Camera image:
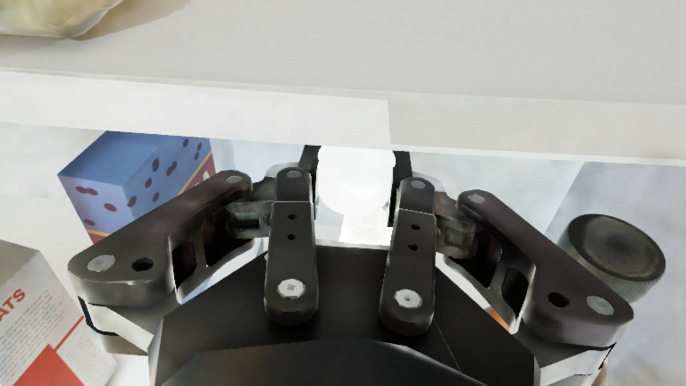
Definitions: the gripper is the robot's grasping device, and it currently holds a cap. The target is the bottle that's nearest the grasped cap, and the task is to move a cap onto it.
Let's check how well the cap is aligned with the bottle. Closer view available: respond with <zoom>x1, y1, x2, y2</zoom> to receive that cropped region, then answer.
<zoom>270, 90, 440, 260</zoom>
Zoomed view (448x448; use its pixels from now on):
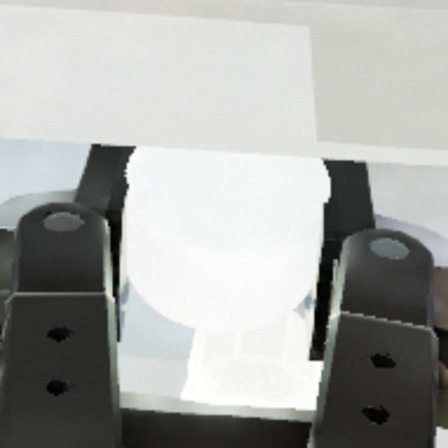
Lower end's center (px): (220, 254)
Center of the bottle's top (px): (260, 353)
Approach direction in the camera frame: [-0.06, 0.74, 0.67]
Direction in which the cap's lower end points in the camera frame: [-0.05, 0.65, 0.76]
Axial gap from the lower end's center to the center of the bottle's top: 23.7 mm
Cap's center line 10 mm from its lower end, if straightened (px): (225, 204)
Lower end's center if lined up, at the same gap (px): (275, 248)
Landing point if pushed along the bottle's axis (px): (209, 359)
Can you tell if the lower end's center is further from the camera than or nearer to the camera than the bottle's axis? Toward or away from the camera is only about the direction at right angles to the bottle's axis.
Nearer
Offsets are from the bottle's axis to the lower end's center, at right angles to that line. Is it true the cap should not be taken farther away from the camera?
No
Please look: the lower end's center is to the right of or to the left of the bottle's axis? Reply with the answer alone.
Left
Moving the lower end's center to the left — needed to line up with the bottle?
No
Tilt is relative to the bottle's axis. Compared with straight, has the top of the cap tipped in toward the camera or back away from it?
It has tipped 7.2 degrees in toward the camera.
